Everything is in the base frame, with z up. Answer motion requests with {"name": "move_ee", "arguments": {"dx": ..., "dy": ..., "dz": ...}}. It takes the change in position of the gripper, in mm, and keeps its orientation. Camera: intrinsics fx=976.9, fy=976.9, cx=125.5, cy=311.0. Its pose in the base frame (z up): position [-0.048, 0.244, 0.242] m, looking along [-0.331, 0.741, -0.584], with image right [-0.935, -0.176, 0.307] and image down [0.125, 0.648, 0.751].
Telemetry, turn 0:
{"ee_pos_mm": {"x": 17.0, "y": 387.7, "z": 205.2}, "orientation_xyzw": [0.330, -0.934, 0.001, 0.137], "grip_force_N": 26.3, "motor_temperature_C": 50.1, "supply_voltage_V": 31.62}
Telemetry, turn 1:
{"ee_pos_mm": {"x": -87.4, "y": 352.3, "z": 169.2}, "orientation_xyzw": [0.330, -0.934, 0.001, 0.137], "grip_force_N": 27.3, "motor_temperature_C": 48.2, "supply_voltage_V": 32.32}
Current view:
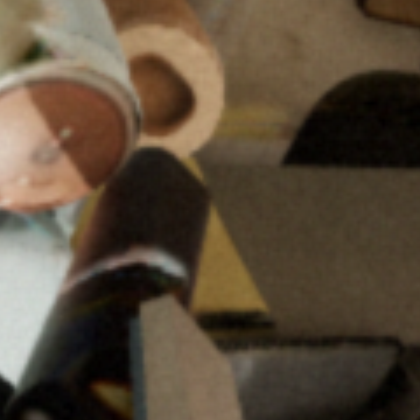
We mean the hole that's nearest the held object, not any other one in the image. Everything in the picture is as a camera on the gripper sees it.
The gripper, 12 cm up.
{"name": "move_ee", "arguments": {"dx": 0.0, "dy": 0.0, "dz": 120.0}}

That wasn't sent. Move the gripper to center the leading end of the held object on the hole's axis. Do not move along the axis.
{"name": "move_ee", "arguments": {"dx": 6.0, "dy": 0.0, "dz": -3.3}}

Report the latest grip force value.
27.3 N
